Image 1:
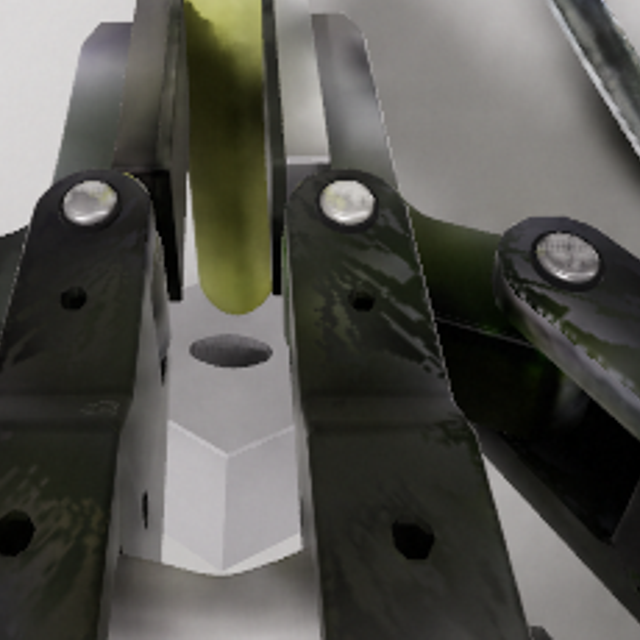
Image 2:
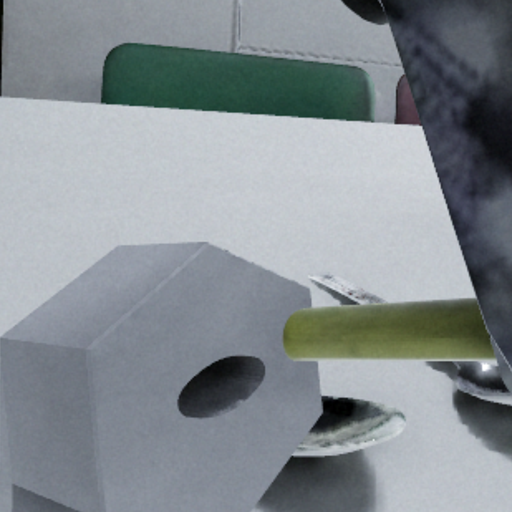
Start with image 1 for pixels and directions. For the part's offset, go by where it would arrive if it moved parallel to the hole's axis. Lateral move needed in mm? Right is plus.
-1 mm
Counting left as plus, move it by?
1 mm
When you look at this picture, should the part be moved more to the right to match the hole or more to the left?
left
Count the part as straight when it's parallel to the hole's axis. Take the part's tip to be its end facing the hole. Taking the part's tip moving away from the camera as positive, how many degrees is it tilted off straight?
3°
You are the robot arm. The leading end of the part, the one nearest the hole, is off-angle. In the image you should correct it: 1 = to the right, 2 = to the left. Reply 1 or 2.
2
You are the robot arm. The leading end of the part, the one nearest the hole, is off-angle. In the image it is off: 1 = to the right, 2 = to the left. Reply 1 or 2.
1
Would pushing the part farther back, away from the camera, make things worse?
No
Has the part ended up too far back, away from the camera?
No
